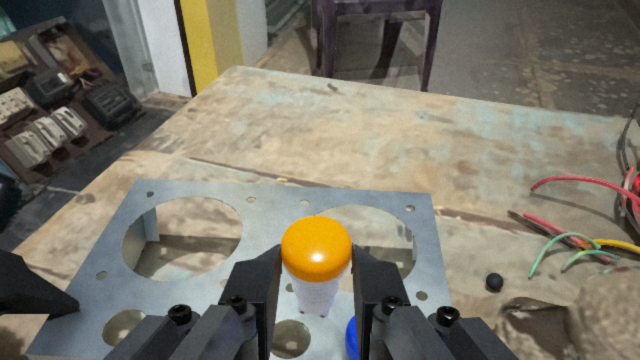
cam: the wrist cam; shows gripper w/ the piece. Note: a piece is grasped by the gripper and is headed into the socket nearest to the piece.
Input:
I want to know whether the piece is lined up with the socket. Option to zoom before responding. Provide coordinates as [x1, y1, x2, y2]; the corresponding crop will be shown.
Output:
[200, 130, 430, 360]
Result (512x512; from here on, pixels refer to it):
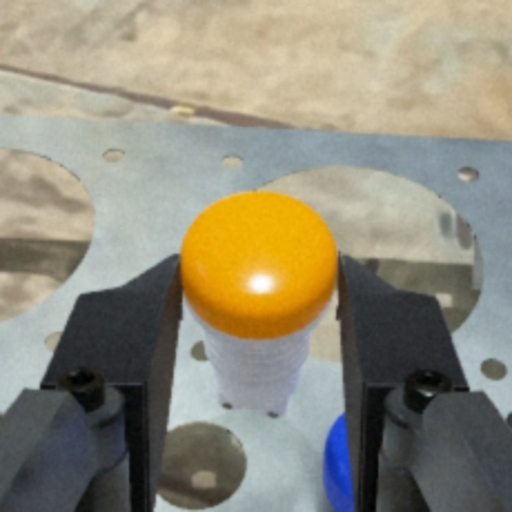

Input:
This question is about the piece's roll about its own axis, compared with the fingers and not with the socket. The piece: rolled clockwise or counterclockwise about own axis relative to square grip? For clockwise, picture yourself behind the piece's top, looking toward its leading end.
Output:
Clockwise

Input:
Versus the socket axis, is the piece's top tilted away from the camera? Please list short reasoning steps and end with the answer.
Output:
Leading end at [255, 392]
50 mm back along its center line: [259, 240]
If it were straight, that would be at [255, 217]
The difference has a component of 22.1 px toward the camera
At about 4.15 px/mm, that's 22.1 / 4.15 = 5.3 mm
Its top leans asin(5.3 / 50) = 6° that way, so its leading end points away from the camera
Answer: No

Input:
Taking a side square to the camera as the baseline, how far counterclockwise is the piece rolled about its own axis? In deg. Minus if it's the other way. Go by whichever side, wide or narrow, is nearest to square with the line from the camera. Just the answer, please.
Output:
-11

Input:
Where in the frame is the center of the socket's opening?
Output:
[197, 464]

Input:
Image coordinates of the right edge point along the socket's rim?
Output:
[247, 461]

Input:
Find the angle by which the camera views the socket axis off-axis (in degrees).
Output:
32°

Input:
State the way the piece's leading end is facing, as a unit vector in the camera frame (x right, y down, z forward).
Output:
[-0.02, 0.71, 0.70]

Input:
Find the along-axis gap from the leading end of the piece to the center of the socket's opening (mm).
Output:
23.0 mm

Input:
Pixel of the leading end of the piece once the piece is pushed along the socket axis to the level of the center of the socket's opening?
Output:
[256, 456]

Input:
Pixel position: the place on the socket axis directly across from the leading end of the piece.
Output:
[193, 400]

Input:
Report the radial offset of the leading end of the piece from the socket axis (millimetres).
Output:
12.9 mm
